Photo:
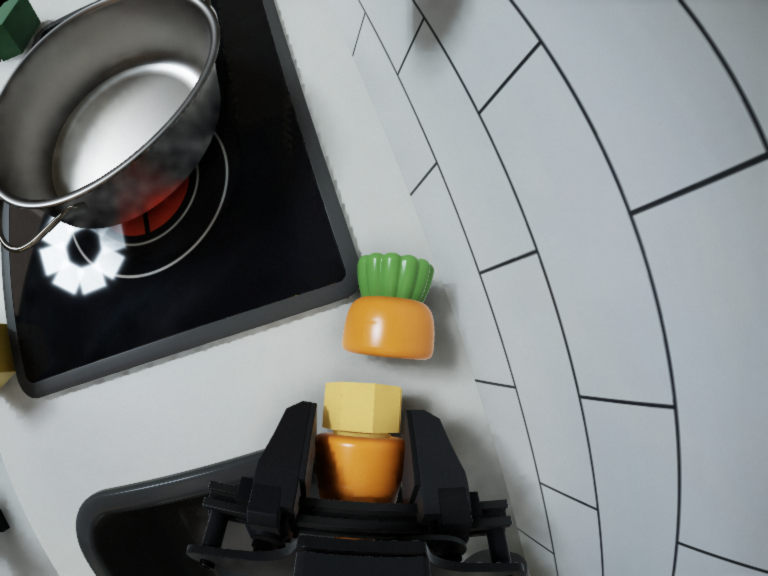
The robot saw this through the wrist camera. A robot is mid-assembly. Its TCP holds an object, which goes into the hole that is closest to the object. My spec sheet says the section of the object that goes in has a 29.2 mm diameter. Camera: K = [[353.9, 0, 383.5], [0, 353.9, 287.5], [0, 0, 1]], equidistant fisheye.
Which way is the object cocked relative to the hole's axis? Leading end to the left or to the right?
Left
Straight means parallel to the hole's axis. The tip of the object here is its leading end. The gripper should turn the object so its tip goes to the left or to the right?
So the tip goes to the right.
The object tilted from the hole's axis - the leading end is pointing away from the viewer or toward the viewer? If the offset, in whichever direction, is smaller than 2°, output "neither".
Away
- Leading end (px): [364, 386]
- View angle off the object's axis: 85°
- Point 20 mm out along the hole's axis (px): [381, 404]
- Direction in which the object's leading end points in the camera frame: [0.05, -0.93, 0.36]
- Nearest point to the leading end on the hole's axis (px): [383, 388]
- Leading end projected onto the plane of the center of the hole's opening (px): [368, 353]
